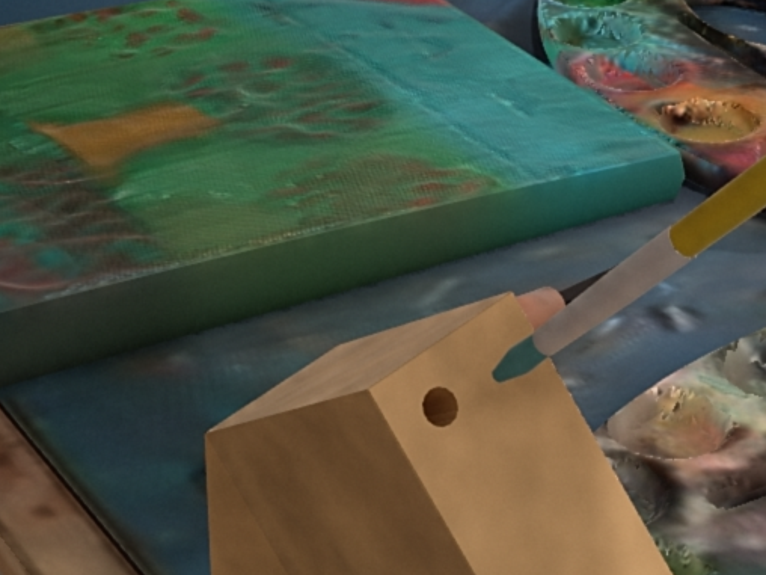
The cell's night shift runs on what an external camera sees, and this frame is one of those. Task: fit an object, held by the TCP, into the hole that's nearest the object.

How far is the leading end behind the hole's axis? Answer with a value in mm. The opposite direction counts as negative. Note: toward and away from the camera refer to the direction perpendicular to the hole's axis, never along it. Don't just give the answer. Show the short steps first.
Leading end at (496, 377), hole at (440, 406)
Gap along the axis ≈ 11.3 mm
Pushed straight in, it lands at (459, 386)
Its miss has a component of 23.8 px away from the viewer
Scale that way ≈ 5.71 px/mm
Offset = 23.8 / 5.71 = 4.2 mm
Final answer: 4.2
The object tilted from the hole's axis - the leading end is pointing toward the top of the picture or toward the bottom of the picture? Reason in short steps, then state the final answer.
Leading end at (496, 377)
50 mm back along its center line: (712, 220)
If it were straight, that would be at (683, 329)
The difference has a component of 100.4 px toward the top of the picture
At about 7.51 px/mm, that's 100.4 / 7.51 = 13.4 mm
Its back end leans asin(13.4 / 50) = 16° that way, so its leading end points toward the bottom of the picture
Final answer: Down
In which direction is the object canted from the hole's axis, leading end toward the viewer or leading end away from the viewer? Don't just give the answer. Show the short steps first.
Leading end at (496, 377)
50 mm back along its center line: (712, 220)
If it were straight, that would be at (683, 329)
The difference has a component of 68.0 px away from the viewer
At about 6.1 px/mm, that's 68.0 / 6.1 = 11.1 mm
Its back end leans asin(11.1 / 50) = 13° that way, so its leading end points toward the viewer
Final answer: Toward
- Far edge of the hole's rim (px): (457, 402)
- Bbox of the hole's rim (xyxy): [422, 386, 457, 427]
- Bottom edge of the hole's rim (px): (445, 426)
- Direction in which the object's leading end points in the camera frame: [-0.58, 0.46, 0.67]
